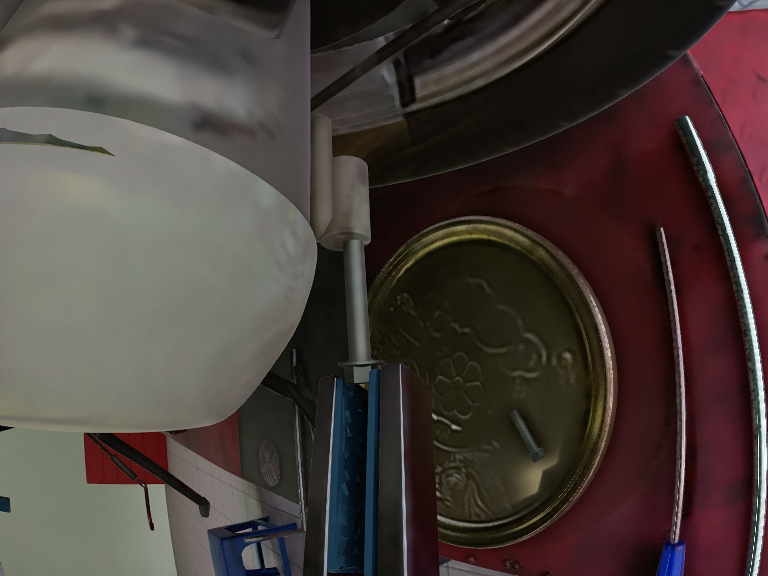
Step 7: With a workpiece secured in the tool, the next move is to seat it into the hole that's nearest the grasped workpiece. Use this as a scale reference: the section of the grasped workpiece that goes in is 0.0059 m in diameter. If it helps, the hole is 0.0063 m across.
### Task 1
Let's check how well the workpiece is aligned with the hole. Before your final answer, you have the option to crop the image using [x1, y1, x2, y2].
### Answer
[280, 180, 450, 350]
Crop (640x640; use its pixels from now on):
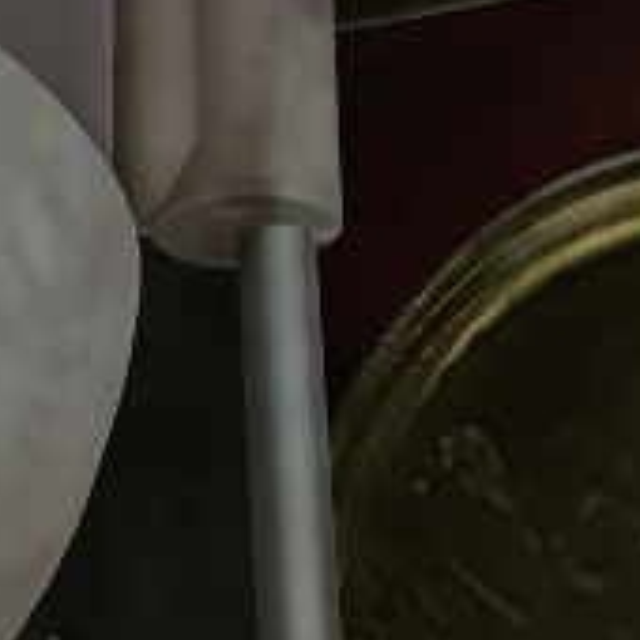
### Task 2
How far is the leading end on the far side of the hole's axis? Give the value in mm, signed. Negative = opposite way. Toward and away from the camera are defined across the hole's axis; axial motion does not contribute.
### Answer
-2.8
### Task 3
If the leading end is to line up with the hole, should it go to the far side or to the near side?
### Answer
far side
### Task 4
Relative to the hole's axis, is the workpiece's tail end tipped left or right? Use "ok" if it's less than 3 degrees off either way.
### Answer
ok
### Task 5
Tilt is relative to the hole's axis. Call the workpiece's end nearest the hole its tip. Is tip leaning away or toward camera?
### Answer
toward
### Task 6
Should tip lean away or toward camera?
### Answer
away
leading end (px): (275, 230)
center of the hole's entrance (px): (245, 235)
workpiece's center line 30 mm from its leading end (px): (299, 628)
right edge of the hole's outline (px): (287, 233)
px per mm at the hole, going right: 12.8
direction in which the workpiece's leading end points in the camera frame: [-0.07, -0.98, 0.21]
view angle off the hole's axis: 67.4 degrees
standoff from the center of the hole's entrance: 0.9 mm
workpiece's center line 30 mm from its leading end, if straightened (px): (294, 625)
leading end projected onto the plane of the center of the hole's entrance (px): (275, 219)
